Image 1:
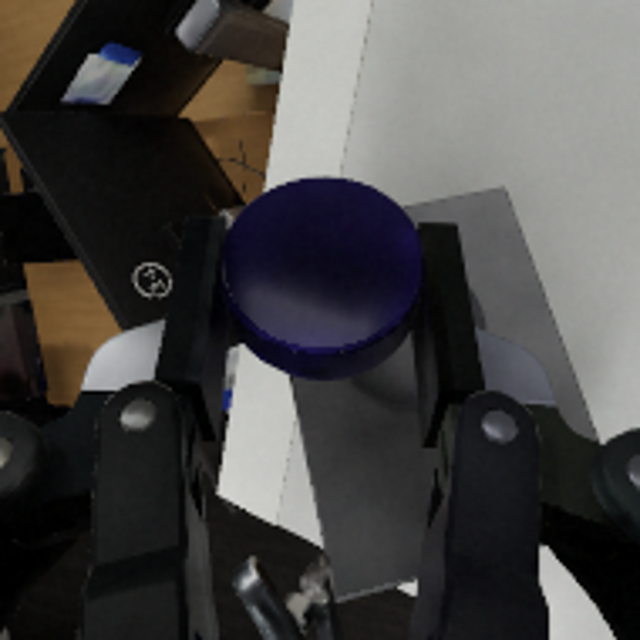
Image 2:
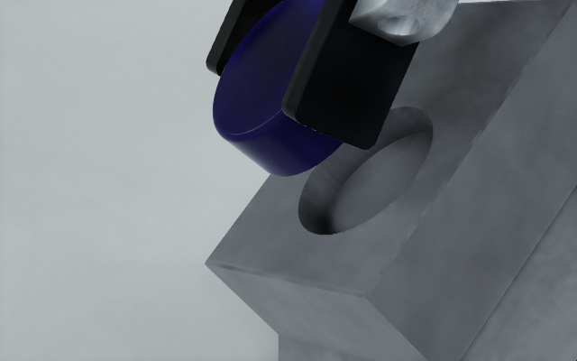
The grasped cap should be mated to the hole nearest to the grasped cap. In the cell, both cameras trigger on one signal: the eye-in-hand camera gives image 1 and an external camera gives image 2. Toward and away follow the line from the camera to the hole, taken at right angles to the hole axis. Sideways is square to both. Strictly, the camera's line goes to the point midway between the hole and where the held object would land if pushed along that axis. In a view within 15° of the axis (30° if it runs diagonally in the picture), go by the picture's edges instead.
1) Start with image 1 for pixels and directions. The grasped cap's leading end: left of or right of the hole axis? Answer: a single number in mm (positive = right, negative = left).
-24.1
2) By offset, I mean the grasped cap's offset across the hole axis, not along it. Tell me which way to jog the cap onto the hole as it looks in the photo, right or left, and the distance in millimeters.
Right, 24.1 millimeters
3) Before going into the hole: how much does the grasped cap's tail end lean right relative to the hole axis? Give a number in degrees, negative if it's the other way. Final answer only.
-1
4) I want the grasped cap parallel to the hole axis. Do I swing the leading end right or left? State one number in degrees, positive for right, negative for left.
-1
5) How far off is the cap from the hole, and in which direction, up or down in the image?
0.7 mm up
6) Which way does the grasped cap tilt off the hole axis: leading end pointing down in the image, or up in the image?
down
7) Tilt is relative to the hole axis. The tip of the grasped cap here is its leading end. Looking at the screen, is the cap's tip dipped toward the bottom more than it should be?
Yes
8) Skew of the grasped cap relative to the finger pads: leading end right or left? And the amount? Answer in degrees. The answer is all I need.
0°
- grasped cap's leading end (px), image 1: [322, 290]
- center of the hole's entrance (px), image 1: [407, 327]
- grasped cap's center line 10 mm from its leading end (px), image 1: [322, 268]
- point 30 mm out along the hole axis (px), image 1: [430, 298]
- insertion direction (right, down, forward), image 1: [-0.03, 0.36, 0.93]
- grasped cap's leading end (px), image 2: [320, 102]
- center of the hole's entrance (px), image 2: [364, 170]
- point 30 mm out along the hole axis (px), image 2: [289, 90]
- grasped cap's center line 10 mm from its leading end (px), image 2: [289, 78]
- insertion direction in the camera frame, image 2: [0.62, 0.64, 0.45]
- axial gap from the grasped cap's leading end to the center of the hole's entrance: 33.2 mm
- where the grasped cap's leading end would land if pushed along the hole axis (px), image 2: [407, 195]
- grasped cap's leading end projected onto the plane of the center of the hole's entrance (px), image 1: [318, 324]
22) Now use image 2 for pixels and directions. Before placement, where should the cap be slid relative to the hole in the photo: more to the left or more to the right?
It should be slid more to the left.
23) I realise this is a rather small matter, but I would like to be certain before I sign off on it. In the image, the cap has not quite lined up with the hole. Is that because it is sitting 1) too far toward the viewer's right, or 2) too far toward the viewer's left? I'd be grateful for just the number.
1
